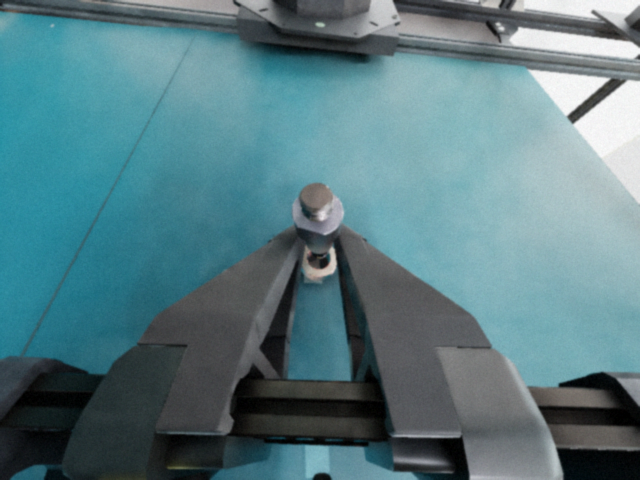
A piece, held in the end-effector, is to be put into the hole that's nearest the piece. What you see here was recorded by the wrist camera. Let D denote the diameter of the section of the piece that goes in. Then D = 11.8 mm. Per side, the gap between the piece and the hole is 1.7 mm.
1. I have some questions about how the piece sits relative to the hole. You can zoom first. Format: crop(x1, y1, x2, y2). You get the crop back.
crop(270, 190, 370, 290)
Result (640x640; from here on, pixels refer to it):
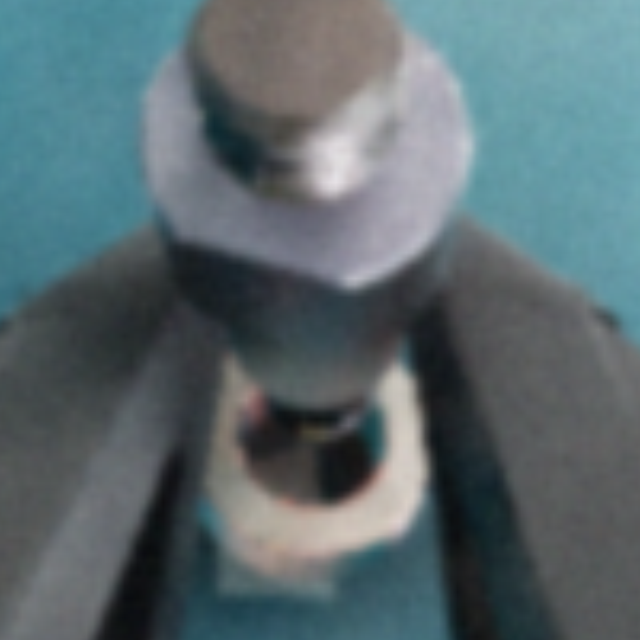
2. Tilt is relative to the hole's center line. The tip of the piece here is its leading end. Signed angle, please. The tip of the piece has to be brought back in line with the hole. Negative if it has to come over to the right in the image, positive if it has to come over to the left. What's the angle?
4°
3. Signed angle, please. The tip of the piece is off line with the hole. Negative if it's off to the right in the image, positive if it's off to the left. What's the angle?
-4°
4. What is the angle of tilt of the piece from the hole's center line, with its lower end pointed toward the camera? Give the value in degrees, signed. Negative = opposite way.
-9
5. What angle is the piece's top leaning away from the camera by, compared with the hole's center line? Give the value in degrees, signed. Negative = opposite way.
-9
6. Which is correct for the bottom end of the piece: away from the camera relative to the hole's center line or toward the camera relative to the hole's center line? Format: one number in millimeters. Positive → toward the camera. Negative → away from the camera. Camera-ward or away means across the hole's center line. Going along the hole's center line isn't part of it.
-2.5
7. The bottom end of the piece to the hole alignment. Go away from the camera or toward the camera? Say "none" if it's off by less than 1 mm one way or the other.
toward
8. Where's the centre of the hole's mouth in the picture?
(312, 435)
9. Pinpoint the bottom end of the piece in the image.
(321, 385)
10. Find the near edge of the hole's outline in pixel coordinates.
(296, 505)
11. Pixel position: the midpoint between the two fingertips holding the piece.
(317, 244)
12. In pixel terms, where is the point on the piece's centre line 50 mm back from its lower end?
(307, 174)
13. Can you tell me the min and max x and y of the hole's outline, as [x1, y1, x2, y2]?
[237, 367, 387, 507]
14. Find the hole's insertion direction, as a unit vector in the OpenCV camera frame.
[-0.09, 0.44, 0.89]
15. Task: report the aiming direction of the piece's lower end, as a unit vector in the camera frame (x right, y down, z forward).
[0.02, 0.31, 0.95]
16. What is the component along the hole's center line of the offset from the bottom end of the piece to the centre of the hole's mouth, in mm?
7.1 mm
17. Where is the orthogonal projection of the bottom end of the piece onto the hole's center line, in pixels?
(318, 408)
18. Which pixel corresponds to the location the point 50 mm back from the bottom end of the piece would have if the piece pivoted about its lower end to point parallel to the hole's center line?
(390, 78)
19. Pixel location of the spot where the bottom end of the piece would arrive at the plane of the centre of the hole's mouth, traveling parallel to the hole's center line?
(315, 413)
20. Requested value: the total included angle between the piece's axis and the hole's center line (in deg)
10°
